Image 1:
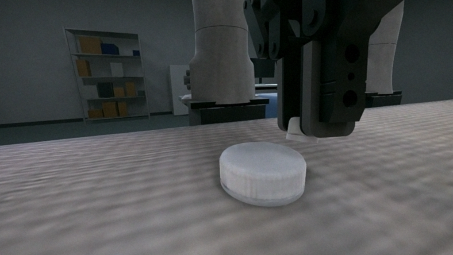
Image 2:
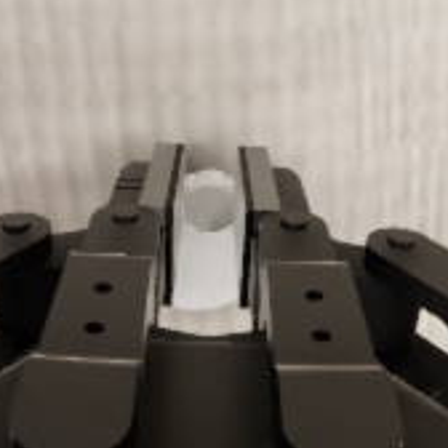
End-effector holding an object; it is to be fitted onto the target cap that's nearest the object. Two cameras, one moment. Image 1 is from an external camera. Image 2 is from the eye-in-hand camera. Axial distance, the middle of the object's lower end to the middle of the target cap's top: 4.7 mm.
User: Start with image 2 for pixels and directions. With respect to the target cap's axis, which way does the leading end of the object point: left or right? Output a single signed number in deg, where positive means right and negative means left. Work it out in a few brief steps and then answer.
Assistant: Leading end at (209, 196)
10 mm back along its center line: (209, 209)
If it were straight, that would be at (216, 216)
The difference has a component of 5.3 px left
At about 4.27 px/mm, that's 5.3 / 4.27 = 1.2 mm
Its rear end leans asin(1.2 / 10) = 7° that way, so its leading end points right
=> +7
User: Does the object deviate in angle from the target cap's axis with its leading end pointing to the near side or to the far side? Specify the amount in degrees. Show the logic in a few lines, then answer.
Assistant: If it were straight, the object would be seen about 29° from end-on
It's seen about 17° from end-on
Its rear end leans 29 - 17 = 12° to the near side, so its leading end points to the far side
=> 12 degrees to the far side
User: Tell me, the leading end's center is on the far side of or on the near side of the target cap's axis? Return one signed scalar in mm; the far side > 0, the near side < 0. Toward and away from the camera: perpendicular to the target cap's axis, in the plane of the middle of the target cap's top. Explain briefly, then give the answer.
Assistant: Image 2: leading end at (209, 196), target cap at (203, 256)
Image 1: leading end at (301, 140), target cap at (261, 154)
Let g be the gap along the axis, d the offset away from image 2's camera, and s the offset to the right in image 2
s ≈ 6.1 mm
In image 2 it looks -13.8 mm out along the axis: 0.55 g + 0.83 d - 0.03 s = -13.8
In image 1 it looks 7.7 mm out along the axis: 0.92 g - 0.26 d - 0.29 s = 7.7
Solving: g = 4.8 mm, d = -19.6 mm
=> -19.6
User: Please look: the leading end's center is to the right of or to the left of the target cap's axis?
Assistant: Right
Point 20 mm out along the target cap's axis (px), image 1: (262, 111)
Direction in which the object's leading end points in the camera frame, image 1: [-0.11, 0.99, 0.04]
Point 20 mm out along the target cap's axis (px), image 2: (216, 299)
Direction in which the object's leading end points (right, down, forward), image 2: [-0.02, -0.17, 0.99]
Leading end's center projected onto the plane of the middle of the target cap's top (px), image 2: (206, 188)
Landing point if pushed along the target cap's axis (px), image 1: (300, 149)
